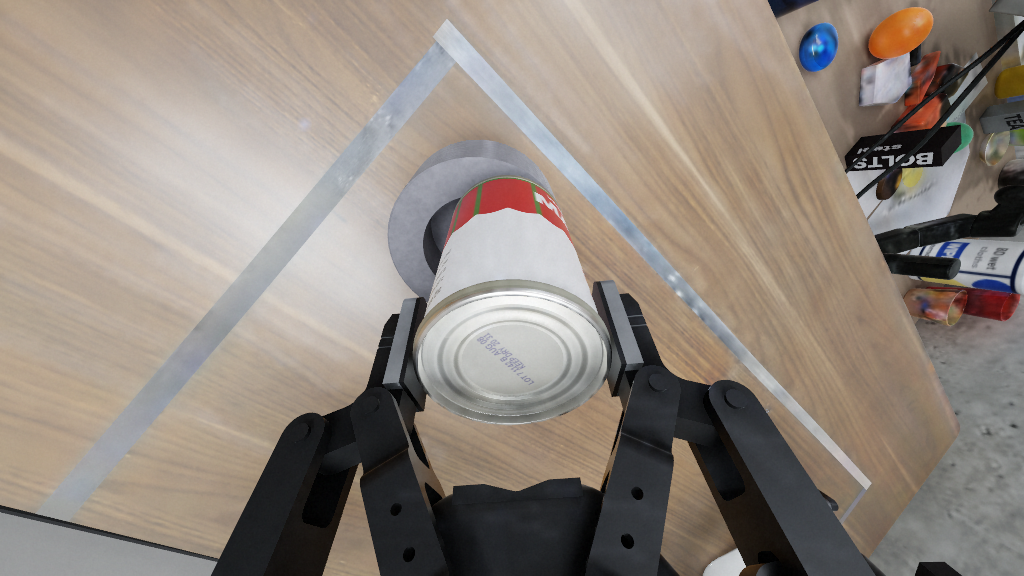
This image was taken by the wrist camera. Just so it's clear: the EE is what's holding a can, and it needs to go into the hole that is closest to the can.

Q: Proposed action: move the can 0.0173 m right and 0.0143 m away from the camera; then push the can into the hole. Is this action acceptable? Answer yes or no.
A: No. That move goes the wrong way. Move the can 0.0173 m left and 0.0143 m away from the camera. Then push it straight in.
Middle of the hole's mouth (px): [478, 250]
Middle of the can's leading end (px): [508, 232]
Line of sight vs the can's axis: 27 deg
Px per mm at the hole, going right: 1.6
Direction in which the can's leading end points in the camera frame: [-0.03, -0.59, 0.81]
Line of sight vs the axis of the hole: 28 deg
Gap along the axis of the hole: 0.0033 m
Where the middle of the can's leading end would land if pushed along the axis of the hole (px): [507, 229]
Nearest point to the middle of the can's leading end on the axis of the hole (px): [478, 252]
